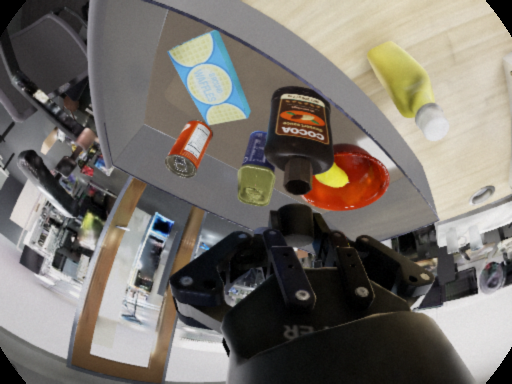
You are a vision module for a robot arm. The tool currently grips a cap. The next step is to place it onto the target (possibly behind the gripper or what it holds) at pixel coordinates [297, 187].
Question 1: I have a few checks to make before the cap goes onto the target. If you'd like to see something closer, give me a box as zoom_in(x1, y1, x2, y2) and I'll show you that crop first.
zoom_in(250, 160, 370, 280)
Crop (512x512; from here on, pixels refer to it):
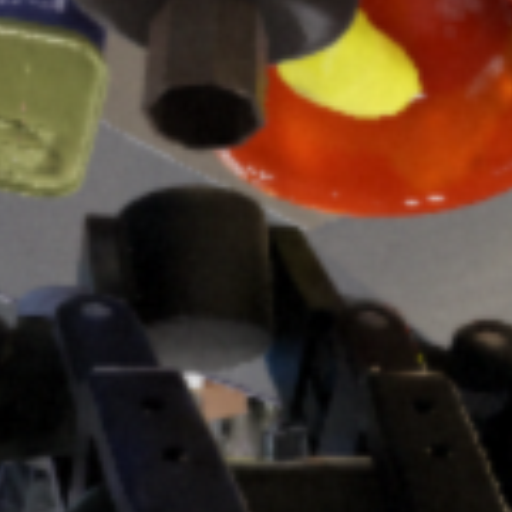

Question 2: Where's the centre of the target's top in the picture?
(203,117)

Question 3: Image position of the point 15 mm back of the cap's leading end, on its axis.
(191,293)

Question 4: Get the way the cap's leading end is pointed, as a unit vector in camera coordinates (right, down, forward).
[0.06, -0.82, 0.57]

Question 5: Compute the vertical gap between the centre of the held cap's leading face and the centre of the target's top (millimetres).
19.3

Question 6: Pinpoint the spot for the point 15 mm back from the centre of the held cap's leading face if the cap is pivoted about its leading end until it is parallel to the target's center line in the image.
(182,293)

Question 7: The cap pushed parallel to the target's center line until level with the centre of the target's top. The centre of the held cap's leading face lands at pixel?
(196,142)

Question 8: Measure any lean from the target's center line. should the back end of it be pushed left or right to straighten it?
left

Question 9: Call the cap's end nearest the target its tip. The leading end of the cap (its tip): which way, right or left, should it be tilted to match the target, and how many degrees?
Right, 7°

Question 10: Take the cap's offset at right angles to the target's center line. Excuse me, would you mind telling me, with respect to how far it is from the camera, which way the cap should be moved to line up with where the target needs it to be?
Nearer the camera

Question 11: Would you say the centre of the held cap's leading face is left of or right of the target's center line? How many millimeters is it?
1.1 mm left
